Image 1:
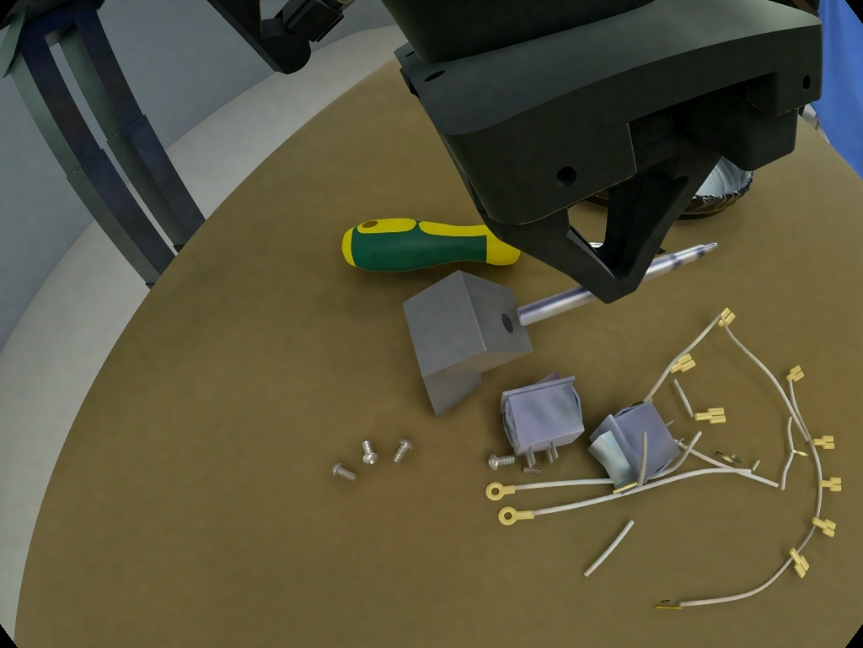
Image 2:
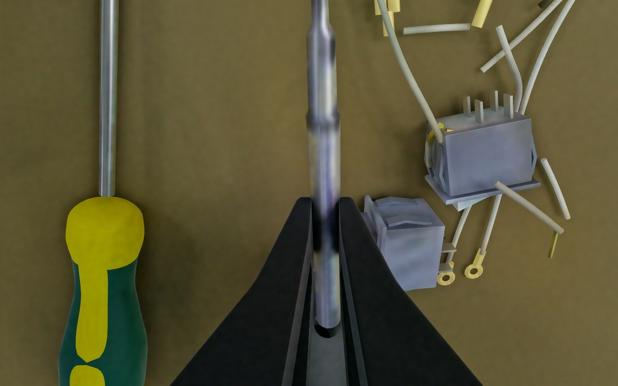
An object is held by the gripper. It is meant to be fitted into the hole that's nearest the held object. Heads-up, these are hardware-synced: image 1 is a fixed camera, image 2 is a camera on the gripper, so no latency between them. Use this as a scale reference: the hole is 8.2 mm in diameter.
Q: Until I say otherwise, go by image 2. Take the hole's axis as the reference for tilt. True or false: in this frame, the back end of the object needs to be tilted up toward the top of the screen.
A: False
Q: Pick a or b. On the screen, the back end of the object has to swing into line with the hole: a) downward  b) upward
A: a
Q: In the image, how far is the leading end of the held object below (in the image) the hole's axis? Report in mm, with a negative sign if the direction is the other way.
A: -0.3
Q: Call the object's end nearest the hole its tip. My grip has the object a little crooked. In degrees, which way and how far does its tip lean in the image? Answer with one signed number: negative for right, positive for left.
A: -9°
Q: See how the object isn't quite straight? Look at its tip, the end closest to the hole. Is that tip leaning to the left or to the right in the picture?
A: Right
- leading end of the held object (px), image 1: (518, 317)
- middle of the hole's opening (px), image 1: (507, 323)
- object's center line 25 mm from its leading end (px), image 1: (579, 295)
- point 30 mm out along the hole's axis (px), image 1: (578, 289)
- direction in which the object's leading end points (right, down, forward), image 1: [-0.93, 0.33, 0.16]
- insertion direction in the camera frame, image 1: [-0.75, 0.38, 0.54]
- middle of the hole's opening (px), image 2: (327, 324)
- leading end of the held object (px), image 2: (328, 319)
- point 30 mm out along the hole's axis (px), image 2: (346, 297)
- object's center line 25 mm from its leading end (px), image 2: (327, 263)
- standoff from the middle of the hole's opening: 4.7 mm
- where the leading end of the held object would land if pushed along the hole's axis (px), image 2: (326, 323)
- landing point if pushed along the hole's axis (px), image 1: (507, 322)
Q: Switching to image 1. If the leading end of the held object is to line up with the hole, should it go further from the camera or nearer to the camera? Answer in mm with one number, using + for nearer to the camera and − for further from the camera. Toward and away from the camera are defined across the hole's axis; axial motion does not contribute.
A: +0.4
